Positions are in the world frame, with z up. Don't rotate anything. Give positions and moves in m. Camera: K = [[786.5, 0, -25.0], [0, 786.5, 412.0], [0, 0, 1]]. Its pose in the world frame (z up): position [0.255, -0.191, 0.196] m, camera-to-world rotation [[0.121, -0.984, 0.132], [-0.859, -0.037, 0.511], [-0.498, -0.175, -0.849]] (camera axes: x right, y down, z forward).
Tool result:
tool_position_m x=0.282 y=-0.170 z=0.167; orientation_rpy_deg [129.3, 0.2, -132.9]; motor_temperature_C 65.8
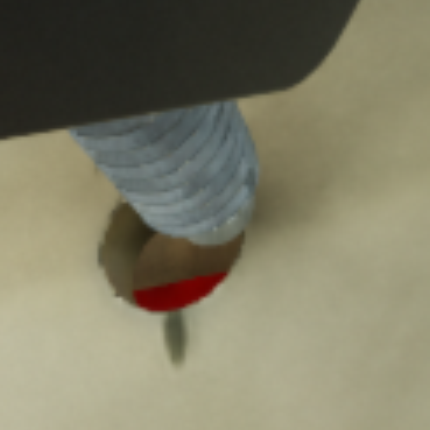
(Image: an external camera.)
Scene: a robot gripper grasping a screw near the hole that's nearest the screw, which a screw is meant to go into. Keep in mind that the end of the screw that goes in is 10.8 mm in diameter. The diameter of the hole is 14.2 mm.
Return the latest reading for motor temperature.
65.8 C
